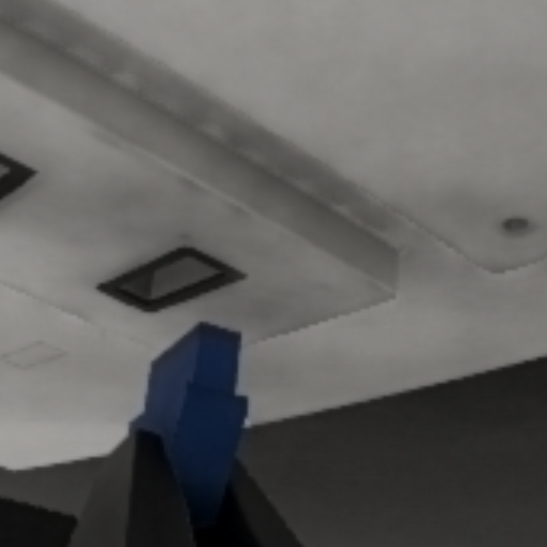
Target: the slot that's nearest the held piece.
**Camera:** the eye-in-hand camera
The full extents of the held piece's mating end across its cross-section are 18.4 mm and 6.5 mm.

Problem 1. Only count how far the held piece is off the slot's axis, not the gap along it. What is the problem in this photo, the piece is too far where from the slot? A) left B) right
B

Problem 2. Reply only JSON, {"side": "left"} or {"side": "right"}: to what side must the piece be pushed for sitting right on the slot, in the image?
{"side": "left"}

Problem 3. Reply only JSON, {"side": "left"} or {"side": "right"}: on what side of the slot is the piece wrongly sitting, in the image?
{"side": "right"}

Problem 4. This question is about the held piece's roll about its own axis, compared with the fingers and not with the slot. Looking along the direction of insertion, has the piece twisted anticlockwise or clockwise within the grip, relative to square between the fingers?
anticlockwise

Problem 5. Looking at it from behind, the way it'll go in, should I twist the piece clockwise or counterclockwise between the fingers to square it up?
clockwise

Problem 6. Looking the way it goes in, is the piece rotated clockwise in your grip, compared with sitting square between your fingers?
No

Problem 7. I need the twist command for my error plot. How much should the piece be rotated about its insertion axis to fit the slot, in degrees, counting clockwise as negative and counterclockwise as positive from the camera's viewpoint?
-15°

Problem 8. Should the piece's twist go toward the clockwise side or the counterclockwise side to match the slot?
clockwise
